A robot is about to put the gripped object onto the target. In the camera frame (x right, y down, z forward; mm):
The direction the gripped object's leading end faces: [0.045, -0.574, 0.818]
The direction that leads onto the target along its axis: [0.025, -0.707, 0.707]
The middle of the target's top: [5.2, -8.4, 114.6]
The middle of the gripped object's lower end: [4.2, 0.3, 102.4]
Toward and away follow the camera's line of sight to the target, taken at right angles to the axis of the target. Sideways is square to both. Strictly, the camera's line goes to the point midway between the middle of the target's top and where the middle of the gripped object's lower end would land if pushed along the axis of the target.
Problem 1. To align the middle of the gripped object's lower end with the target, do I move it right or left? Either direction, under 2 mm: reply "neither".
neither
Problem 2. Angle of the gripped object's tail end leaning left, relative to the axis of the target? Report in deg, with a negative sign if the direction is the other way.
1
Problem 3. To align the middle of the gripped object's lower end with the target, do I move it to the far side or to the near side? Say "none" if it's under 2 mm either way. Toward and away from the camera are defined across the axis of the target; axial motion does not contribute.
Far side
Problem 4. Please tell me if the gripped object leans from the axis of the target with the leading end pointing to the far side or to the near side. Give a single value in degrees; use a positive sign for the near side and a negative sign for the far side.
-10
